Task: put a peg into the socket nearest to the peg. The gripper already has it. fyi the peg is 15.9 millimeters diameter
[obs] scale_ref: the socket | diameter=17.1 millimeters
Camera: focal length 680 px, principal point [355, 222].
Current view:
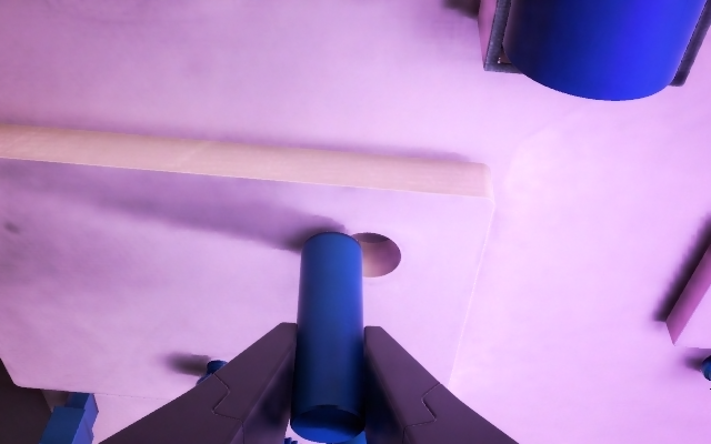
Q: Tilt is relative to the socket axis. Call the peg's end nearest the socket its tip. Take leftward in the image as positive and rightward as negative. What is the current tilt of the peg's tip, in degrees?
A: 5°
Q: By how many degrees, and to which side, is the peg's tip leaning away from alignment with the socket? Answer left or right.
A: 5 degrees, left
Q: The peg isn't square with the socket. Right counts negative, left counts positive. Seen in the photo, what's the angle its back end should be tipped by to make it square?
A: 5°
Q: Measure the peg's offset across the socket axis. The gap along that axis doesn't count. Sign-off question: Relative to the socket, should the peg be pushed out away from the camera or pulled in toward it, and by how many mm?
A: Out away from the camera, 4 mm
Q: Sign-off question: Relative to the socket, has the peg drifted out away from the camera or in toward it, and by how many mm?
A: In toward the camera, 4 mm
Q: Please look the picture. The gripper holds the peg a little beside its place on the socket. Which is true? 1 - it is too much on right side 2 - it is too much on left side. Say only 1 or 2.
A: 2
